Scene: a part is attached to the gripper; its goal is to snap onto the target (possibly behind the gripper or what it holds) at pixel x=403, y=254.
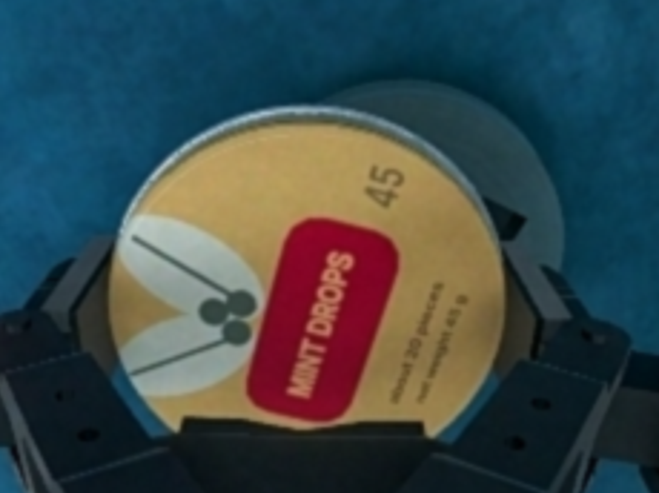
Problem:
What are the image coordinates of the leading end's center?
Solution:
[306, 302]

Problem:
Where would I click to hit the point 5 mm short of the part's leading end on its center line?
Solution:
[306, 314]

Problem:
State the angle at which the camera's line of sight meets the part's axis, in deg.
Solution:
27°

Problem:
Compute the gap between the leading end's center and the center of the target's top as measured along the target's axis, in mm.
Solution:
25.0 mm

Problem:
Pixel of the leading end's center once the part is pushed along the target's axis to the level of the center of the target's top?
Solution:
[316, 242]

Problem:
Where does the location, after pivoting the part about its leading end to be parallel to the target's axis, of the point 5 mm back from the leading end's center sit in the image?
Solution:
[304, 316]

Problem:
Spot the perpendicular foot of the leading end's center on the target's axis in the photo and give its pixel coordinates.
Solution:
[406, 316]

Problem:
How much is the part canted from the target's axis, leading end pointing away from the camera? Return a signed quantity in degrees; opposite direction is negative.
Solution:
6

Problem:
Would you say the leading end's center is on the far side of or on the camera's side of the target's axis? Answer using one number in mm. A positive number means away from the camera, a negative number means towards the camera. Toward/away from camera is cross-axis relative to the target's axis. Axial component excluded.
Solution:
-2.0

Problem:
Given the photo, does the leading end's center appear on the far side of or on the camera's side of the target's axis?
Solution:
Camera's side

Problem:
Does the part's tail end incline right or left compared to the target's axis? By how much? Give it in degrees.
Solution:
Right, 4°

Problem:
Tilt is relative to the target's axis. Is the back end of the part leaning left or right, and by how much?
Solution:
Right, 4°

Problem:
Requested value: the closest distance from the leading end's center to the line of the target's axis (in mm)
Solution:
19.8 mm
